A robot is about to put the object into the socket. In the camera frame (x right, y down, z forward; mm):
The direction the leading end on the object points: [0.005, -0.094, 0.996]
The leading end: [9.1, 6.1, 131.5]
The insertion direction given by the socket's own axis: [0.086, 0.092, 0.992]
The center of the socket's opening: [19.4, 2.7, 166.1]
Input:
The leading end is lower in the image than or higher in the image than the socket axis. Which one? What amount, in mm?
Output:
lower, 7 mm

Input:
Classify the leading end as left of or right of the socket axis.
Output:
left

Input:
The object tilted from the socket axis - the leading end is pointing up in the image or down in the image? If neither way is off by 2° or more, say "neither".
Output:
up

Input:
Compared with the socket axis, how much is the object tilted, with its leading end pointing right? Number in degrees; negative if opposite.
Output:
-5
